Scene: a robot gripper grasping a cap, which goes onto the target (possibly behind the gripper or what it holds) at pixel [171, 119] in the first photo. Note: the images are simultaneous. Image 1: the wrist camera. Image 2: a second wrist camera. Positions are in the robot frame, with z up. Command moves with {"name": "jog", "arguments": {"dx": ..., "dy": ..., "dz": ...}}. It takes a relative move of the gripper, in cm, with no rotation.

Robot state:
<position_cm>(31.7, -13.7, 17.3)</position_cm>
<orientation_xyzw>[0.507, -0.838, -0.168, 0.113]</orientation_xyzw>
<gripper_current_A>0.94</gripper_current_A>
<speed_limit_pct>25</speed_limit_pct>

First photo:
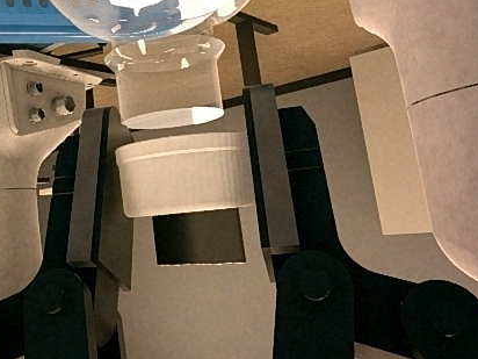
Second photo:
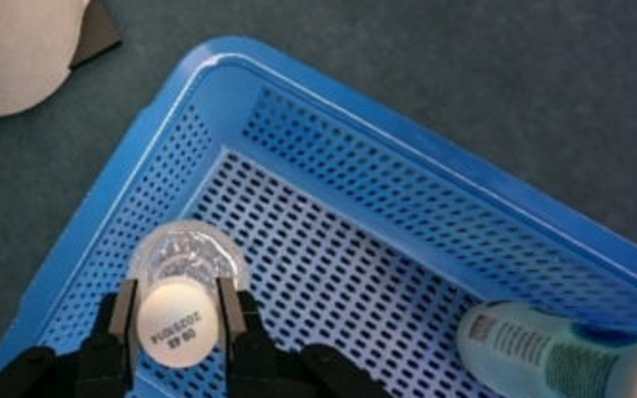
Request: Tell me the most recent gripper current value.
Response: 0.94 A
